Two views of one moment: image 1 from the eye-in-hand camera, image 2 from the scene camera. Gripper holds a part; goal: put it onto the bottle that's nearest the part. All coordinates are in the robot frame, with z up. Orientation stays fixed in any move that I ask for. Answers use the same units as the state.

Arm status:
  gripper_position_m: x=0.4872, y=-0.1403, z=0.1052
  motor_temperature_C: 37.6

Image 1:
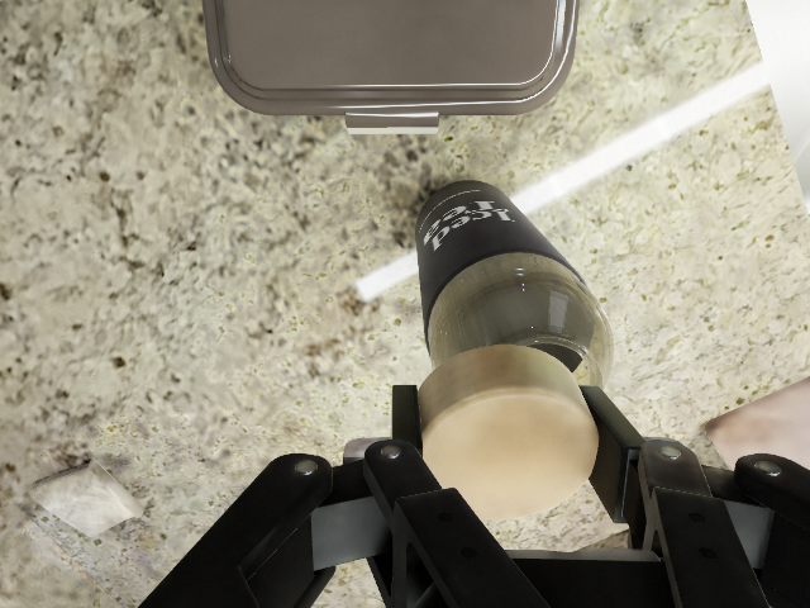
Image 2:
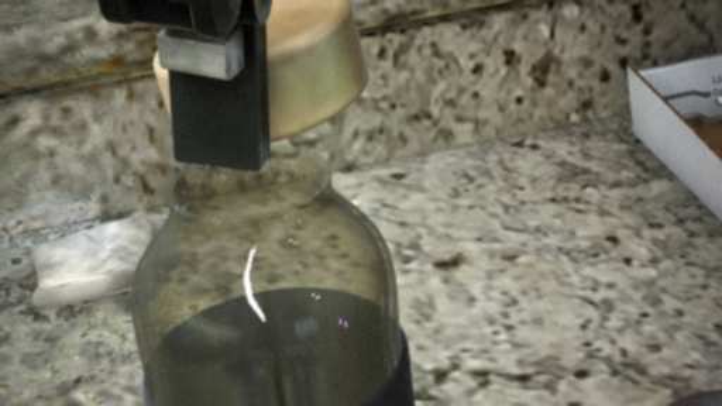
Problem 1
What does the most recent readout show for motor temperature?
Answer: 37.6 C
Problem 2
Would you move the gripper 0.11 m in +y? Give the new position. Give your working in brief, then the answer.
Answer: Now at x=0.4872, y=-0.1403, z=0.1052
Move by x=0.0000, y=0.1100, z=0.0000
x: 0.4872 + 0.0000 = 0.4872
y: -0.1403 + 0.1100 = -0.0303
z: 0.1052 + 0.0000 = 0.1052
=> x=0.4872, y=-0.0303, z=0.1052
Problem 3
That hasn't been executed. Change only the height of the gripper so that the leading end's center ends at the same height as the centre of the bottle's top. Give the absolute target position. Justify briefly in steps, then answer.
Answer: Now at x=0.4872, y=-0.1403, z=0.1052
Move by x=0.0000, y=0.0000, z=-0.0124
x: 0.4872 + 0.0000 = 0.4872
y: -0.1403 + 0.0000 = -0.1403
z: 0.1052 - 0.0124 = 0.0928
=> x=0.4872, y=-0.1403, z=0.0928
